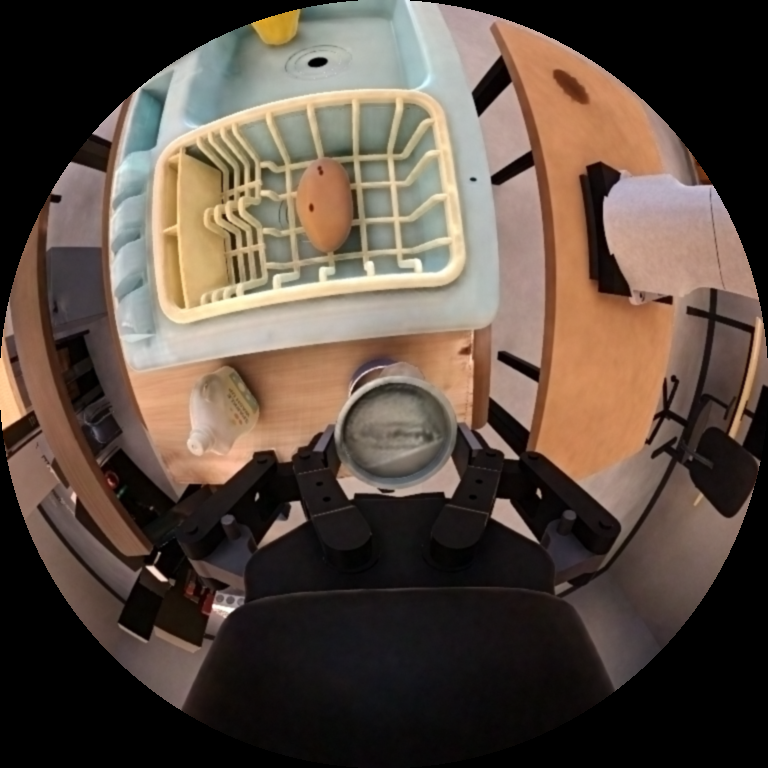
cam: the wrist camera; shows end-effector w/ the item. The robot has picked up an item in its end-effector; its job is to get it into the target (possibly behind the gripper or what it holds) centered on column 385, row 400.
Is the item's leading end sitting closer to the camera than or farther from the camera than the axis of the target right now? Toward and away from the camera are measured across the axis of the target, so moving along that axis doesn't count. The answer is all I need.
Closer
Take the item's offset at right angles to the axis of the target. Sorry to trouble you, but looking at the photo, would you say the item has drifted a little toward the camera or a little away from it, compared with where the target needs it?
toward
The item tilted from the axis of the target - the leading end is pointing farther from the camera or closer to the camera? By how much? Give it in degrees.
Farther, 8°
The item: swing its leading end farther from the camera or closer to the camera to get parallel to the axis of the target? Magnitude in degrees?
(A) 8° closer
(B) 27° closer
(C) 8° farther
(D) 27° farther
A
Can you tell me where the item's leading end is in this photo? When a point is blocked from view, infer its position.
(395, 432)
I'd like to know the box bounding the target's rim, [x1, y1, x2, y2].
[350, 367, 419, 430]
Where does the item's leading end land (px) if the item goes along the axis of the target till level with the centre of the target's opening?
(380, 382)
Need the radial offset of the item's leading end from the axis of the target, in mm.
17.1 mm
